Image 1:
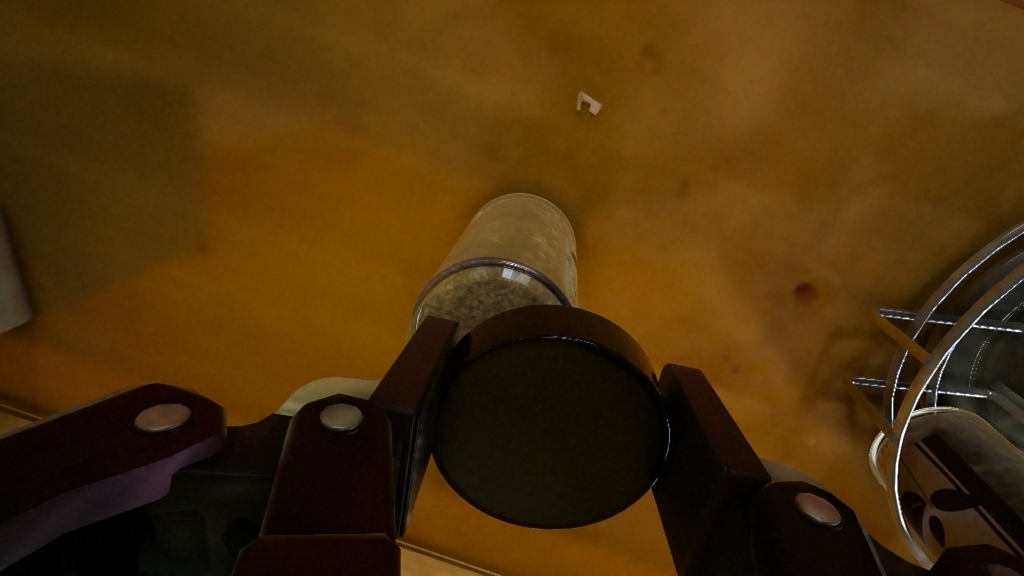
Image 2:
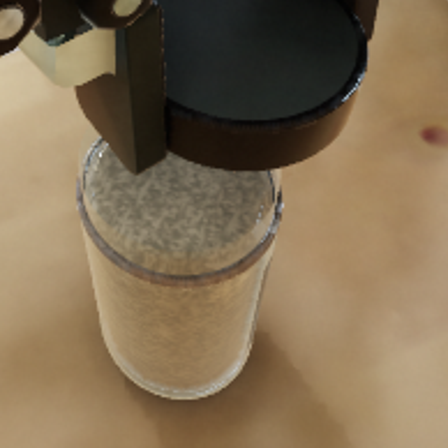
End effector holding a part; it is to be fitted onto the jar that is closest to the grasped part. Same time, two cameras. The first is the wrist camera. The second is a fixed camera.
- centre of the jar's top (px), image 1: x=486, y=361
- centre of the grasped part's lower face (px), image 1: x=547, y=402
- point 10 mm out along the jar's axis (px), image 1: x=479, y=386
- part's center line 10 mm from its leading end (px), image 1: x=547, y=434
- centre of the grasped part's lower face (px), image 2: x=229, y=75
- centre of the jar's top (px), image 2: x=176, y=158
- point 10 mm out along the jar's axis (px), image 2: x=176, y=130
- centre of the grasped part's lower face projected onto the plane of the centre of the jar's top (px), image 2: x=224, y=117
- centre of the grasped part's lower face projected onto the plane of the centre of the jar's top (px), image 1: x=550, y=365
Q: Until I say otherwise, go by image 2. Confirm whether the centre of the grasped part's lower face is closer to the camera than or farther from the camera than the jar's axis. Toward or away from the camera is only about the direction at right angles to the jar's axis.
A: farther
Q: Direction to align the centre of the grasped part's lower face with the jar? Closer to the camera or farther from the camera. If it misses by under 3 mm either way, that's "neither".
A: closer
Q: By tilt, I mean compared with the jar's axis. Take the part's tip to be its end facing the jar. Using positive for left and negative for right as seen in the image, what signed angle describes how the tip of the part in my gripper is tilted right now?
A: 2.1°
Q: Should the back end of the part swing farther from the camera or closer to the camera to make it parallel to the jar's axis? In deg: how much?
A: 1.7° closer
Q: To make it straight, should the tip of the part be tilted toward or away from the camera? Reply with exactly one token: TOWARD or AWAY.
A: AWAY
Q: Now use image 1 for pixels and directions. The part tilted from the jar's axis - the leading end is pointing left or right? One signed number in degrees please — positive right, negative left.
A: -2.7
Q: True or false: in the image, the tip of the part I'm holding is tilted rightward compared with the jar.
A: False
